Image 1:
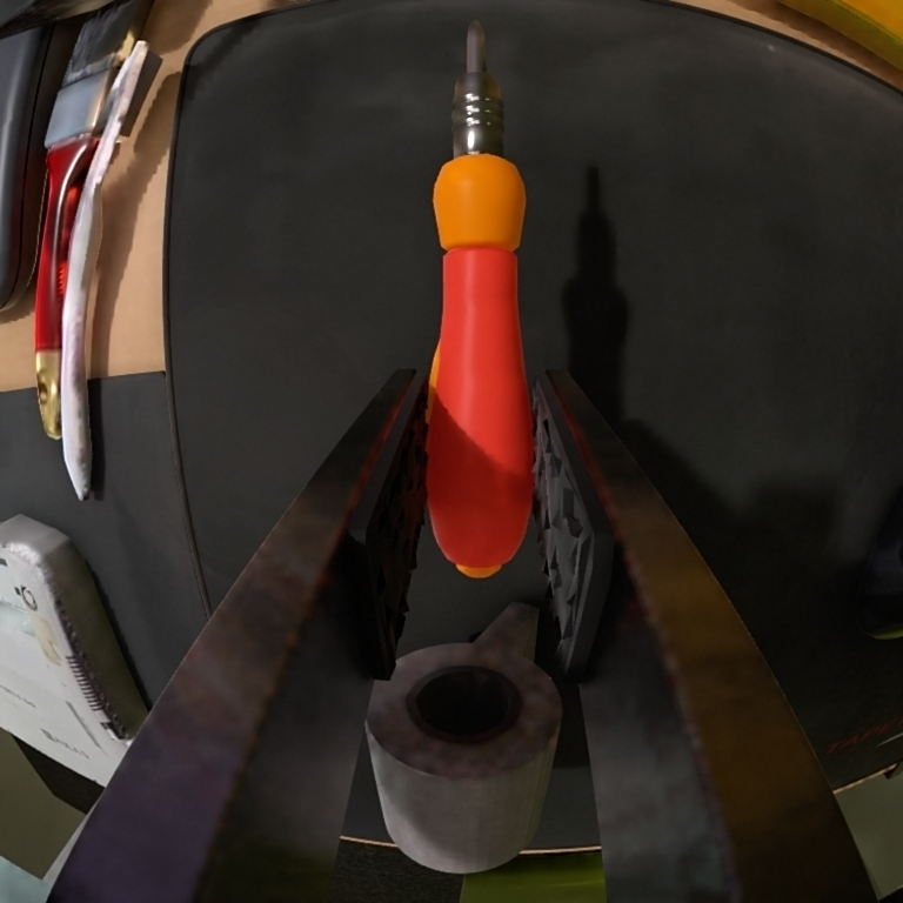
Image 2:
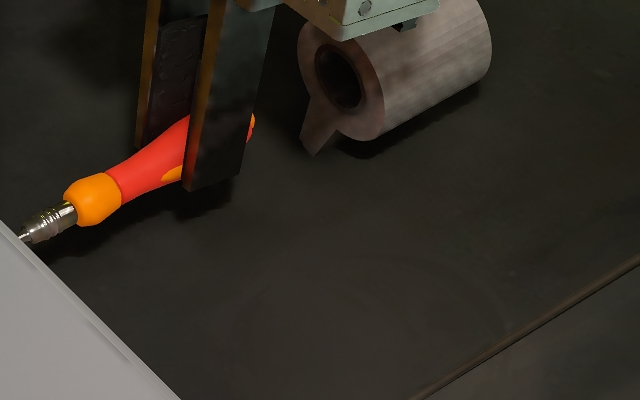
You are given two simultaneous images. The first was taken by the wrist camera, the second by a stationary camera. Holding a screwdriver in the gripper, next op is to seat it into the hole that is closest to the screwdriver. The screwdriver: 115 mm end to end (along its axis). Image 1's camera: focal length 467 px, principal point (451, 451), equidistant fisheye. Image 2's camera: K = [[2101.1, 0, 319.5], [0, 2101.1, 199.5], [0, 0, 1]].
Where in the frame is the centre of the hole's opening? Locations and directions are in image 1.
(462, 701)
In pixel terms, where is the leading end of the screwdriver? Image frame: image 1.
(478, 572)
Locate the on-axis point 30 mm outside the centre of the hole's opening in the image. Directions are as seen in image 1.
(463, 607)
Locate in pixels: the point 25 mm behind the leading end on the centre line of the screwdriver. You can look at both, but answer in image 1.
(480, 456)
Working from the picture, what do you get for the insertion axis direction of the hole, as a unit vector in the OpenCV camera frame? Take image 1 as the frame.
[0.01, 0.97, 0.26]
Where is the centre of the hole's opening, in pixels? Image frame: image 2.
(340, 80)
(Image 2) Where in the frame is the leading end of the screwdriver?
(250, 114)
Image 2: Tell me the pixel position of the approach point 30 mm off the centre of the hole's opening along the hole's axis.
(278, 113)
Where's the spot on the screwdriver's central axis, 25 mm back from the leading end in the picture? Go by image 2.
(196, 143)
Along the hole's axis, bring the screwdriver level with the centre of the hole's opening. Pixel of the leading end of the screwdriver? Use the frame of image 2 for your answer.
(334, 70)
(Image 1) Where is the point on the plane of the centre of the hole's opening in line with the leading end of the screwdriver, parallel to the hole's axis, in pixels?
(475, 709)
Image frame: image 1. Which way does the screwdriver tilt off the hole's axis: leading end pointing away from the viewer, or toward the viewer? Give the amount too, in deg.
0 degrees
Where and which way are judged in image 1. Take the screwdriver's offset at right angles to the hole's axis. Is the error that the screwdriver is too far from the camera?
No
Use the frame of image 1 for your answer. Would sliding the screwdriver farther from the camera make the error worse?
No
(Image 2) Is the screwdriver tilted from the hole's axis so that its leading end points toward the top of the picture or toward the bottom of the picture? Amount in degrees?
0 degrees
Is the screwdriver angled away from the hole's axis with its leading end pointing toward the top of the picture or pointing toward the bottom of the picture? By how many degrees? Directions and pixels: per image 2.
0 degrees
